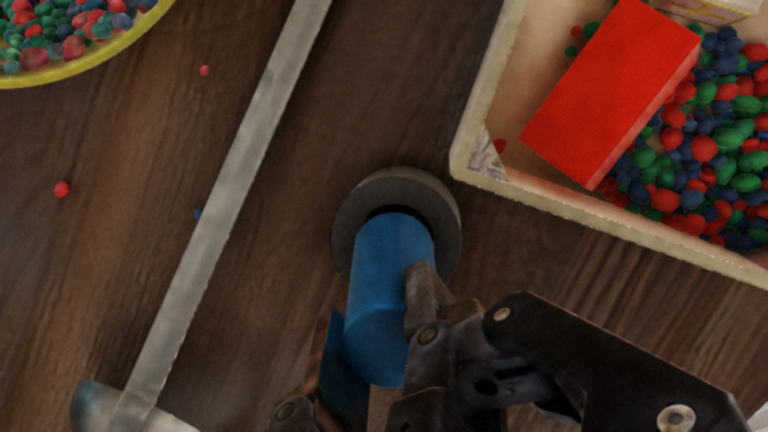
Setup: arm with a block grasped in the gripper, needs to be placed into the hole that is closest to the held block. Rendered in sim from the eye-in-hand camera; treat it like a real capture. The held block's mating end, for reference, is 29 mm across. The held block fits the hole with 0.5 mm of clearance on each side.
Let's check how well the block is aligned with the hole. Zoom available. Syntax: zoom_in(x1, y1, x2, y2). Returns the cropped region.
zoom_in(270, 100, 510, 340)
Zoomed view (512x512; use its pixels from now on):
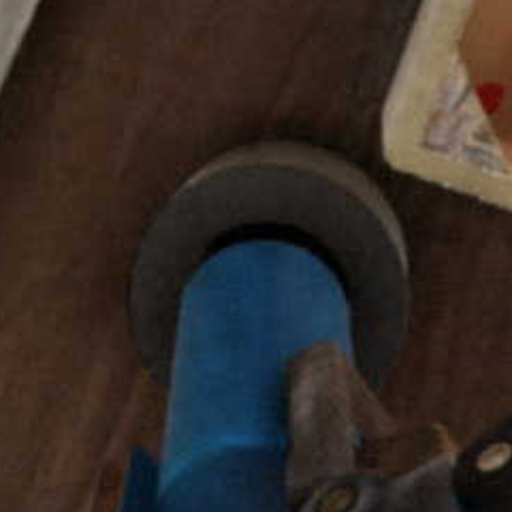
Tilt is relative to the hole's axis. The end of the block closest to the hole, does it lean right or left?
It leans left.
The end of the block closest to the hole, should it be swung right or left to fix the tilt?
It should be swung right.
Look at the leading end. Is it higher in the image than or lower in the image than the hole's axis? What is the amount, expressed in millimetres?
lower, 0.3 mm
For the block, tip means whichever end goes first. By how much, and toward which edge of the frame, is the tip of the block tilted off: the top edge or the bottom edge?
14.9° toward the top edge
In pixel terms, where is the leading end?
(264, 313)
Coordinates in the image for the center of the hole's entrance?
(266, 304)
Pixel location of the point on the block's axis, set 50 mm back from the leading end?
(262, 488)
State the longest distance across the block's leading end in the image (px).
167 px
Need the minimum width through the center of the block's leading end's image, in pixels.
145 px
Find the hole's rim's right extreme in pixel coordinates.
(351, 307)
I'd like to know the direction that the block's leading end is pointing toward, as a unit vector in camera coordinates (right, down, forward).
[0.02, -0.45, 0.89]
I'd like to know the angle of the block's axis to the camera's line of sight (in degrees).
29.4 deg
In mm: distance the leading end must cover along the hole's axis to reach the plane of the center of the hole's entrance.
Can't tell exactly from nearly end-on: about 0 to 23 mm. A look from the side would help.
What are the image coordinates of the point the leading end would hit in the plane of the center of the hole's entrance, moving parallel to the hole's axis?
(266, 306)
